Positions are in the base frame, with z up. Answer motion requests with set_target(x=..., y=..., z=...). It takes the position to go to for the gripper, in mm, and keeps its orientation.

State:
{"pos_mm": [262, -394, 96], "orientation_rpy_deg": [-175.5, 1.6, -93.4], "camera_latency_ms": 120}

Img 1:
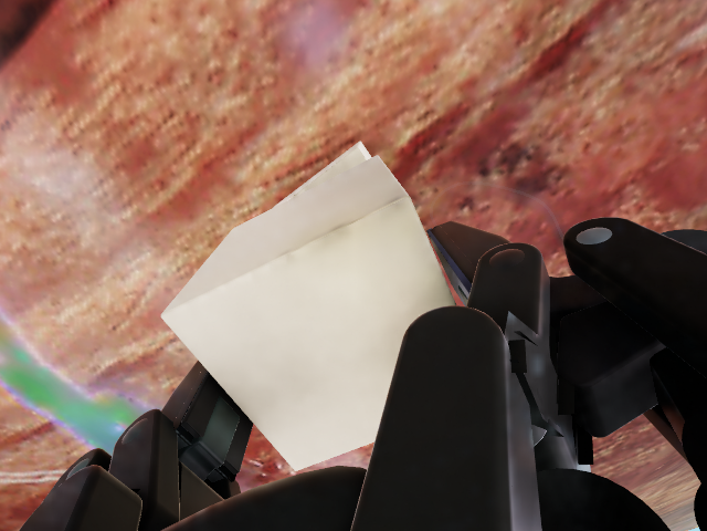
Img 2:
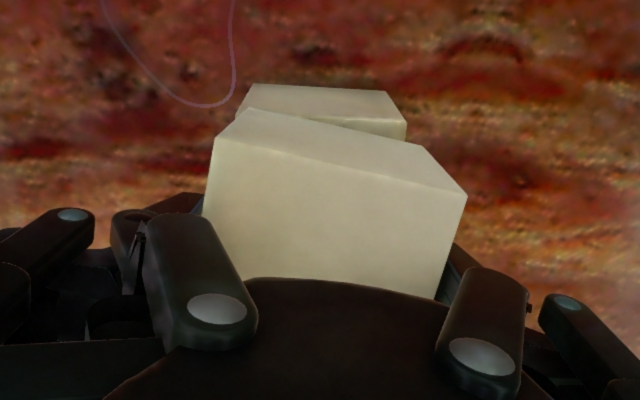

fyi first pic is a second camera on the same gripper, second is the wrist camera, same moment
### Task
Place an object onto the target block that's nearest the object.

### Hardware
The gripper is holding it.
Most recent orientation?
[-175.5, 1.6, -93.4]
